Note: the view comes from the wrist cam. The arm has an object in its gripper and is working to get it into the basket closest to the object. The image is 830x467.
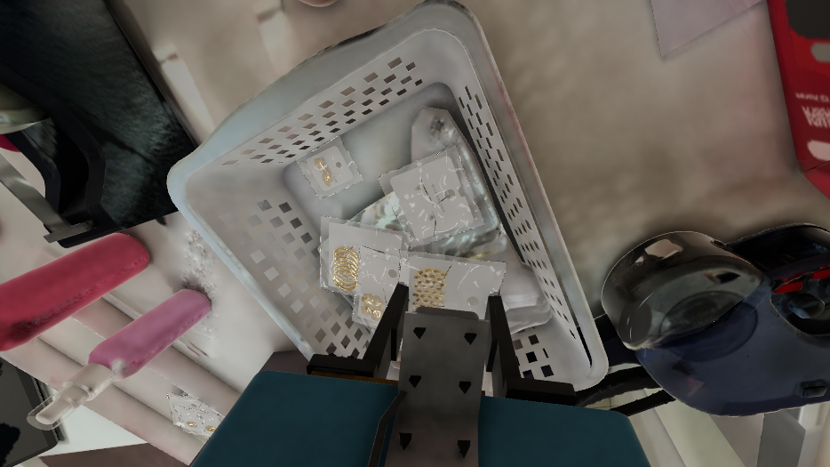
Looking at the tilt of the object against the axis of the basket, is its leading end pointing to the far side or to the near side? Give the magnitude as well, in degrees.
near side, 1°
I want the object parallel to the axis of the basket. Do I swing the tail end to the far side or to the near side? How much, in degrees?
near side, 1°
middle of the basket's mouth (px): [404, 288]
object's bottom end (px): [452, 299]
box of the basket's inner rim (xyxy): [173, 8, 600, 432]
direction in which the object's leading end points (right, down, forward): [0.11, -0.47, 0.88]
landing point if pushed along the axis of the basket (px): [453, 294]
